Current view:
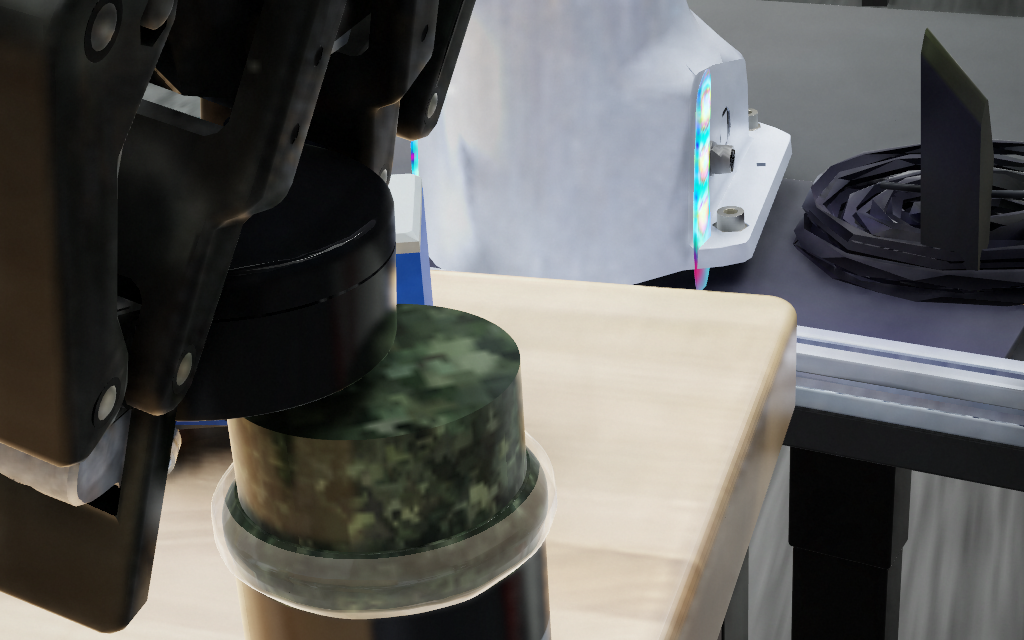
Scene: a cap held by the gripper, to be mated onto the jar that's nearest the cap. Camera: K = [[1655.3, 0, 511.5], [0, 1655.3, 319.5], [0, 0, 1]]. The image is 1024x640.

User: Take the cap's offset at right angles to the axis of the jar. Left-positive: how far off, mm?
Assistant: 20.9 mm

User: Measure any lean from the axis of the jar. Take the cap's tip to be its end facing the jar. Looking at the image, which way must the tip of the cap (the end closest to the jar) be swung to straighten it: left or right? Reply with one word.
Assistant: right

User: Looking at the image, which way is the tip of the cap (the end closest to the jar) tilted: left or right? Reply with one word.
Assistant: left
